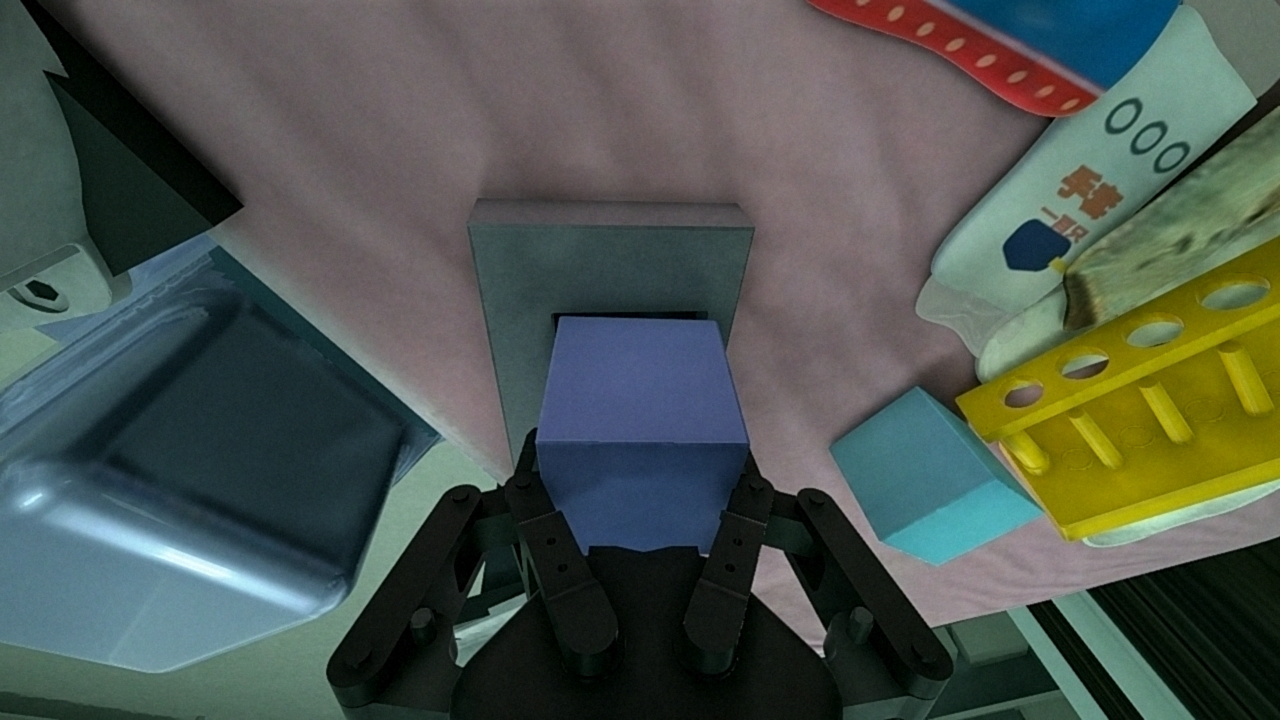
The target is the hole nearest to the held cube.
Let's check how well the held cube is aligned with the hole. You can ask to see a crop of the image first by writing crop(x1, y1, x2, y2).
crop(480, 190, 850, 560)
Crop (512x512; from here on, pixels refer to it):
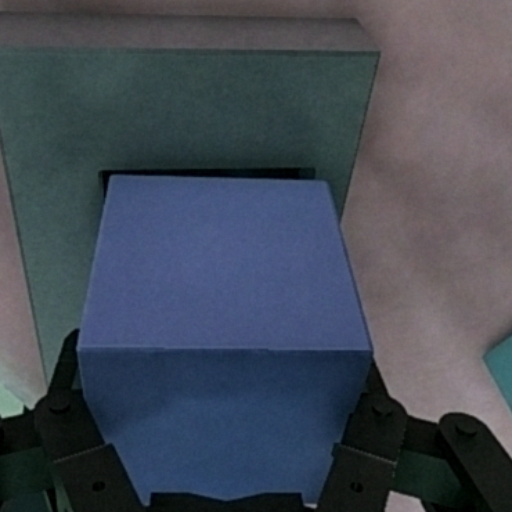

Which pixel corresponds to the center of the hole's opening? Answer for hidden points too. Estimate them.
[204, 256]

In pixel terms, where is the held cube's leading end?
[215, 262]

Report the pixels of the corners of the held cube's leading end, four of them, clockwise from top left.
[109, 172], [328, 179], [298, 332], [121, 330]

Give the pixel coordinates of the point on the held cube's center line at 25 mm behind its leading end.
[216, 316]

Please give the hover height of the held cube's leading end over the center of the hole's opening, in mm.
4

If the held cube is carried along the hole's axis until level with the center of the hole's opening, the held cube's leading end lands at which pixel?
[213, 255]

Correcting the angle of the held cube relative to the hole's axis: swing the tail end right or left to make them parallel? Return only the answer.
right
